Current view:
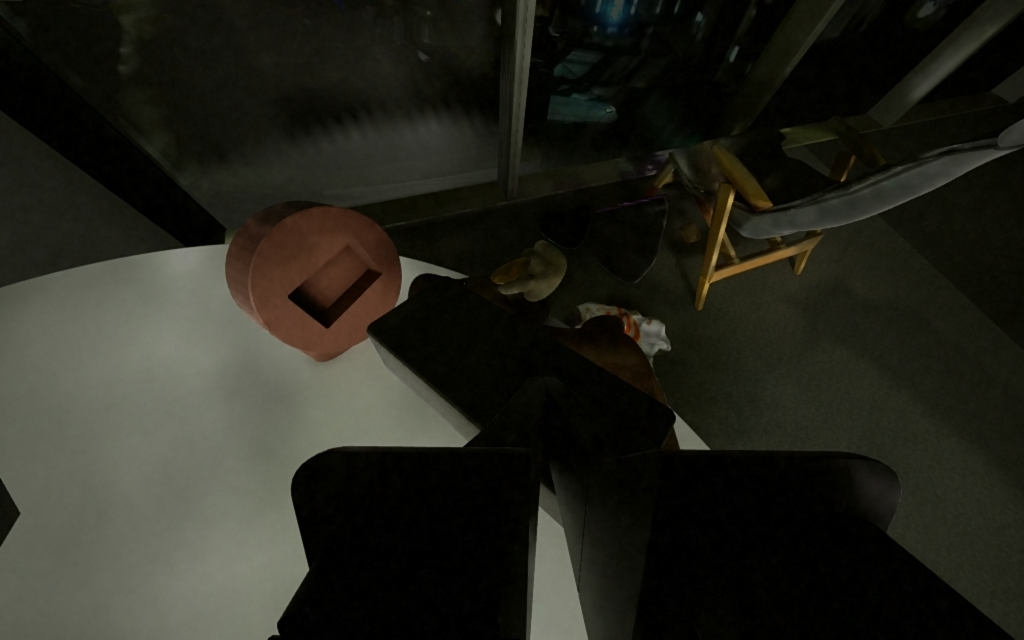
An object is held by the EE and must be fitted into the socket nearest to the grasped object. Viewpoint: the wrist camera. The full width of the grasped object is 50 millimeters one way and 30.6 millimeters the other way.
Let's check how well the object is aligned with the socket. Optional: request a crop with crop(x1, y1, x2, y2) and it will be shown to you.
crop(270, 160, 630, 520)
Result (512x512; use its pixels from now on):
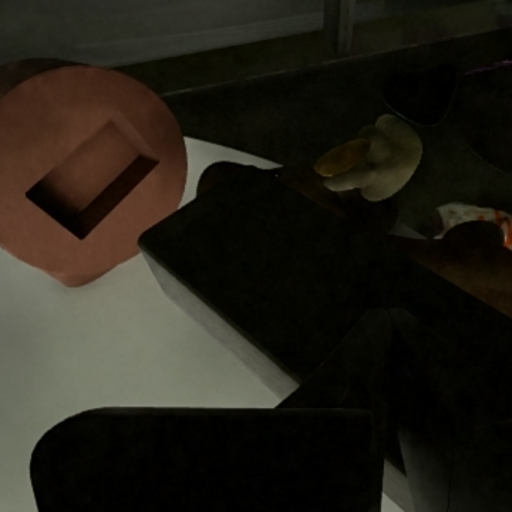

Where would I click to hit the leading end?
(205, 226)

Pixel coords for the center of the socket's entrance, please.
(100, 176)

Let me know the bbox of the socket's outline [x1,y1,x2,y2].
[23, 109, 161, 241]

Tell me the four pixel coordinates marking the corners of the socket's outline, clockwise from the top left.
(23, 194), (118, 109), (161, 161), (81, 241)

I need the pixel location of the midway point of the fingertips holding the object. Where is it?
(383, 328)

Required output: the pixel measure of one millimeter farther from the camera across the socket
2.3

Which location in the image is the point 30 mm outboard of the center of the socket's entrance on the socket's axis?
(140, 193)

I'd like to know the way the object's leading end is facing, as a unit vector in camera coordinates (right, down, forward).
[-0.77, -0.47, 0.44]

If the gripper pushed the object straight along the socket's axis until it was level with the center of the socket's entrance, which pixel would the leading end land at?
(108, 184)

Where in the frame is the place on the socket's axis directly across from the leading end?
(197, 217)

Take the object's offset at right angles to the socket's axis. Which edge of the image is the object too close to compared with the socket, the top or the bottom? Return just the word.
bottom

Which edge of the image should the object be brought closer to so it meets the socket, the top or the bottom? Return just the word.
top

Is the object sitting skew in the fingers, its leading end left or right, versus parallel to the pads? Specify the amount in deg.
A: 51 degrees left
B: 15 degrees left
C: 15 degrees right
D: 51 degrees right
A

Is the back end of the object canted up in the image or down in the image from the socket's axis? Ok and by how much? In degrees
Down, 10 degrees

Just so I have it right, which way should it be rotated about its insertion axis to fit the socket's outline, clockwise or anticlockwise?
Anticlockwise

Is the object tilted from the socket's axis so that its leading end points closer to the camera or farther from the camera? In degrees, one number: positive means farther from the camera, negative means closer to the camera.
-5

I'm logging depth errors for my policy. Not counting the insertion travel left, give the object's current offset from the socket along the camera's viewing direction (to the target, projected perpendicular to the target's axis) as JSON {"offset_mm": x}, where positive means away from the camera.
{"offset_mm": 5.2}

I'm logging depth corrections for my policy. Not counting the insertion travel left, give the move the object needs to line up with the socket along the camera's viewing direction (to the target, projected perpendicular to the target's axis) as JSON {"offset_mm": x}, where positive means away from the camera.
{"offset_mm": -5.2}

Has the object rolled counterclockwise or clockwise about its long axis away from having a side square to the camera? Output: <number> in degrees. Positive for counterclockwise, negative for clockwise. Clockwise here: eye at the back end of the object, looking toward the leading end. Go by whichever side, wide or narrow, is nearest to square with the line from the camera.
-23

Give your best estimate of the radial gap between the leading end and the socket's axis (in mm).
5.5 mm
